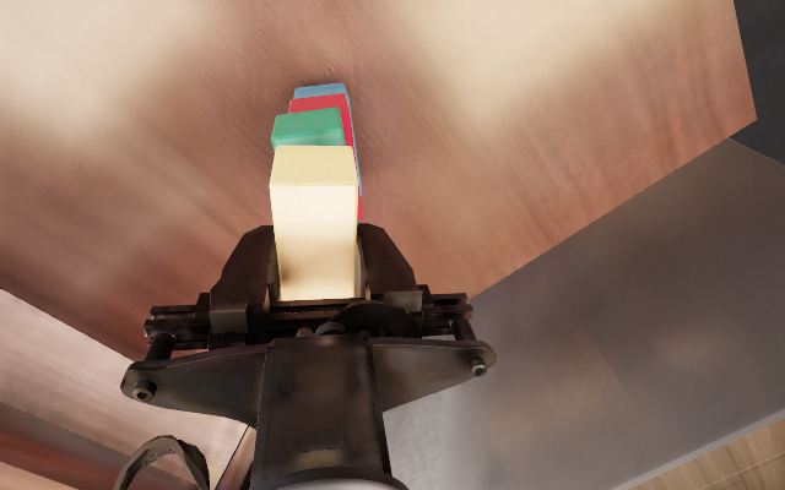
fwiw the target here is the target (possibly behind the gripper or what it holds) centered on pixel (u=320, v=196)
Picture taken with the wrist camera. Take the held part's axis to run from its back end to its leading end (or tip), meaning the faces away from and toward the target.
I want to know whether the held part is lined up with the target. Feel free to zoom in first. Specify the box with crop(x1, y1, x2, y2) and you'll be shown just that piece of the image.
crop(180, 60, 430, 310)
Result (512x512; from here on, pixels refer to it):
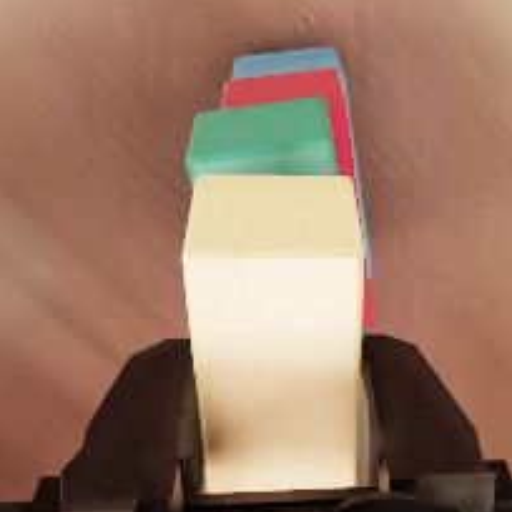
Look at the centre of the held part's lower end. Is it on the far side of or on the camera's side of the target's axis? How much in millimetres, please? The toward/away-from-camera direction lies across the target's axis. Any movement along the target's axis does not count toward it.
Camera's side, 0.6 mm
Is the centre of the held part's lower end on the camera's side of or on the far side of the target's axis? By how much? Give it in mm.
Camera's side, 0.6 mm
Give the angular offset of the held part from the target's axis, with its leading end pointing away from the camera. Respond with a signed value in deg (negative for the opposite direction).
-4
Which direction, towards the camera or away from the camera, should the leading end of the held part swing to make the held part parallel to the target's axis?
Away
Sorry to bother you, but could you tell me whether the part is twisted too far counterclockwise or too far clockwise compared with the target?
Clockwise
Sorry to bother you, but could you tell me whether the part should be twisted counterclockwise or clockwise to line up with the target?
Counterclockwise
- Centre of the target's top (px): (286, 279)
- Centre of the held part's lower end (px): (278, 312)
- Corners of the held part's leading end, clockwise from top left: (195, 173), (352, 174), (345, 424), (216, 429)
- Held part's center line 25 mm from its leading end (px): (281, 389)
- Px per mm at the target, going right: 4.7
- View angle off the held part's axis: 34 degrees
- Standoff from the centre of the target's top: 15.3 mm
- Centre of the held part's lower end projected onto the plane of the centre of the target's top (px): (277, 277)
